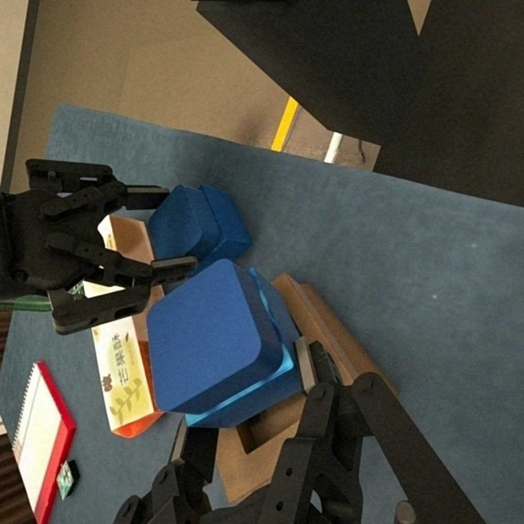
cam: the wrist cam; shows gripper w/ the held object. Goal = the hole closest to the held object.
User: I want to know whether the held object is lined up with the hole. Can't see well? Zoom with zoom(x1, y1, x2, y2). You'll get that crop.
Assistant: zoom(120, 204, 440, 524)
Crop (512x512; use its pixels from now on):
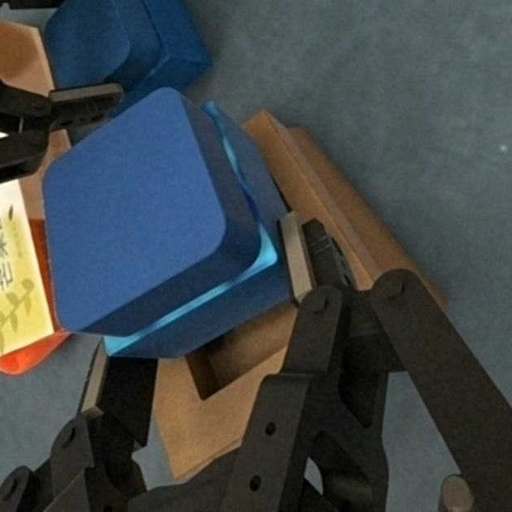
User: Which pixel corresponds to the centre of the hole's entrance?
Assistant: (233, 270)
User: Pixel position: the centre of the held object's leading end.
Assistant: (216, 241)
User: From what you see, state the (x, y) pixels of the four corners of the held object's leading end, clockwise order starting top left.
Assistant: (135, 210), (254, 136), (321, 280), (172, 361)
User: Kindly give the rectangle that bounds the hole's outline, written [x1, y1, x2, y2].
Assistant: [144, 156, 349, 402]
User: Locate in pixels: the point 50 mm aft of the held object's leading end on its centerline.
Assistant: (139, 207)
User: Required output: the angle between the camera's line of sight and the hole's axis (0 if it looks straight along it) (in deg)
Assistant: 28.7°
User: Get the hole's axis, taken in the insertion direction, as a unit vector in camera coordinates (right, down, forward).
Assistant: [0.48, 0.39, 0.79]
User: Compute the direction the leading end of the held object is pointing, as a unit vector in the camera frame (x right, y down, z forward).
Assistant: [0.47, 0.45, 0.76]
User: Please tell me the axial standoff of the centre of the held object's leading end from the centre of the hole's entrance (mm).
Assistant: 7.0 mm
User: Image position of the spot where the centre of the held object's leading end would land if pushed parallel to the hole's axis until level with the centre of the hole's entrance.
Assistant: (224, 243)
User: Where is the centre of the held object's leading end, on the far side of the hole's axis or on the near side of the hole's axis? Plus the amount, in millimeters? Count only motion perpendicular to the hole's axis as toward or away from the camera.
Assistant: Far side, 6.5 mm
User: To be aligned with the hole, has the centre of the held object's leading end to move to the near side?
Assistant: Yes
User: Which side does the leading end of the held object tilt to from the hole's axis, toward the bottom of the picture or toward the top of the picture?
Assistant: Down
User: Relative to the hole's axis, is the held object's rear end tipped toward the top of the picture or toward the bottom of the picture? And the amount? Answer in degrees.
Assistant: Up, 3.4°
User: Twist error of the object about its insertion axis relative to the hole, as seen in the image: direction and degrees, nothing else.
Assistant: clockwise 4.8°
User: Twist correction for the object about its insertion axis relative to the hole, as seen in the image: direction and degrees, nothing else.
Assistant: counterclockwise 4.8°
